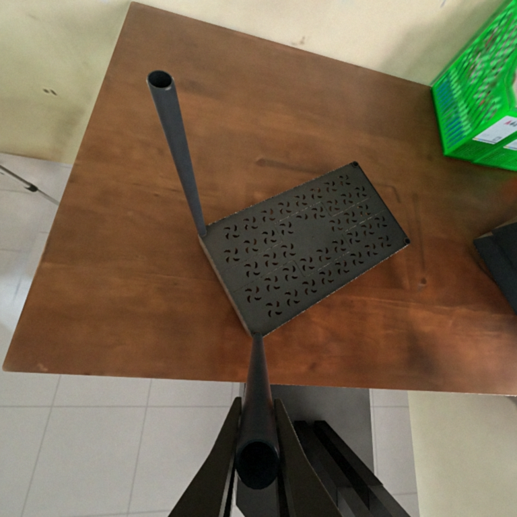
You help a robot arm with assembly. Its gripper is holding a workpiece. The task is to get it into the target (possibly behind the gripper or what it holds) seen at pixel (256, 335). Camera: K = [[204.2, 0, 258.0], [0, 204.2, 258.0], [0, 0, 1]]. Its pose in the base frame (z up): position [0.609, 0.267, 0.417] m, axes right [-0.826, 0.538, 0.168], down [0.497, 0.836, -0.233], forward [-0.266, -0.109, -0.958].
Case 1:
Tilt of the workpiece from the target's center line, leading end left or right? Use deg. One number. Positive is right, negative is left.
9
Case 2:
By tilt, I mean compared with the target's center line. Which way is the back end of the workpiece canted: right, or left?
It's canted left.
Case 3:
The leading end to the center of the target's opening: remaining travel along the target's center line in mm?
Can't tell exactly when looking along the axis: roughly 0 to 24 mm. A look from the side would settle it.
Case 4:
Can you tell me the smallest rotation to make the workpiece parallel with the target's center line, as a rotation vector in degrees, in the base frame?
[-4, -9, 0]
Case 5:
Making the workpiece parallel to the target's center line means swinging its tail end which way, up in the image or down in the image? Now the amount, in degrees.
up, 1 deg
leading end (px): [257, 336]
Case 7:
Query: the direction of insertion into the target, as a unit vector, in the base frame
[0.00, 0.00, -1.00]
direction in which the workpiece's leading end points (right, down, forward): [0.00, 0.21, 0.98]
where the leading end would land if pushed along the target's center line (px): [257, 336]
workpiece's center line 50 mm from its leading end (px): [257, 341]
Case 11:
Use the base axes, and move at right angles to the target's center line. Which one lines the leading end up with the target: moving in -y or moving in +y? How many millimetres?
-y, 1.1 mm
